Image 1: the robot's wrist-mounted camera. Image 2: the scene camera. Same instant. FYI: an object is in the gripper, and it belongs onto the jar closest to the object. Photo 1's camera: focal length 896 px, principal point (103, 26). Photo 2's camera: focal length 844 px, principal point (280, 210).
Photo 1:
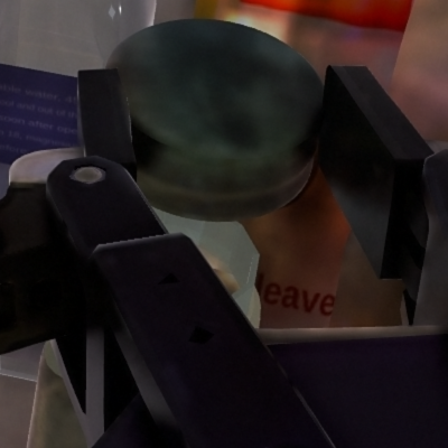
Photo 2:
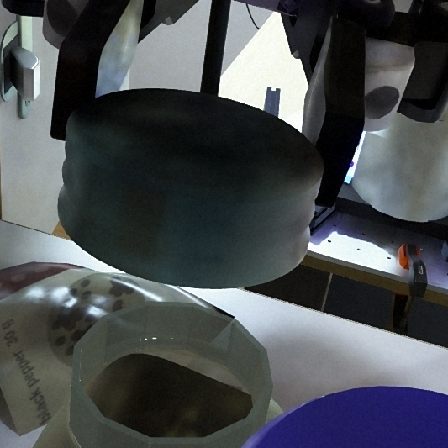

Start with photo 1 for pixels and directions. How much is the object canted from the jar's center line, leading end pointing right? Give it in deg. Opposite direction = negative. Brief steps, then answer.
Leading end at (203, 140)
10 mm back along its center line: (210, 102)
If it were straight, that would be at (211, 99)
The difference has a component of 0.3 px left
At about 5.08 px/mm, that's 0.3 / 5.08 = 0.1 mm
Its top leans asin(0.1 / 10) = 1° that way, so its leading end points right
So: 1

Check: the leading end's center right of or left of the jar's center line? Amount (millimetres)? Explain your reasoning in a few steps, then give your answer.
Leading end at (203, 140), jar at (172, 247)
Gap along the axis ≈ 31.8 mm
Pushed straight on, it lands at (181, 259)
Its miss has a component of 10.7 px right
Scale that way ≈ 4.53 px/mm
Offset = 10.7 / 4.53 = 2.4 mm
So: 2.4 mm right

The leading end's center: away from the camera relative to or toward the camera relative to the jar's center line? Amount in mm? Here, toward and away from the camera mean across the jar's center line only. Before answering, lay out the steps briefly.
Photo 1: leading end at (203, 140), jar at (172, 247)
Photo 2: leading end at (186, 218), jar at (173, 366)
Let g be the gap along the axis, d the offset away from photo 1's camera, and s the offset to the right in photo 1
s ≈ 2.4 mm
In photo 1 it looks 22.0 mm out along the axis: 0.76 g + 0.65 d = 22.0
In photo 2 it looks 25.6 mm out along the axis: 0.72 g - 0.66 d + 0.22 s = 25.6
Solving: g = 31.8 mm, d = -3.3 mm
So: 3.3 mm toward

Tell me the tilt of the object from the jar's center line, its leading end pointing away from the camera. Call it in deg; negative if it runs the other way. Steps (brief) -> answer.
Leading end at (203, 140)
10 mm back along its center line: (210, 102)
If it were straight, that would be at (211, 99)
The difference has a component of 3.0 px toward the camera
At about 2.6 px/mm, that's 3.0 / 2.6 = 1.2 mm
Its top leans asin(1.2 / 10) = 7° that way, so its leading end points away from the camera
So: 7
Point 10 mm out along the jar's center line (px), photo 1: (179, 212)
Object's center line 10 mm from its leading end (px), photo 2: (195, 168)
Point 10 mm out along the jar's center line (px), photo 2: (179, 327)
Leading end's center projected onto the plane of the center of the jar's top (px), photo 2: (169, 351)

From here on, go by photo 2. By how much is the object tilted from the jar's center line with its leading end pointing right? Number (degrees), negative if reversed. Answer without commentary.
-2
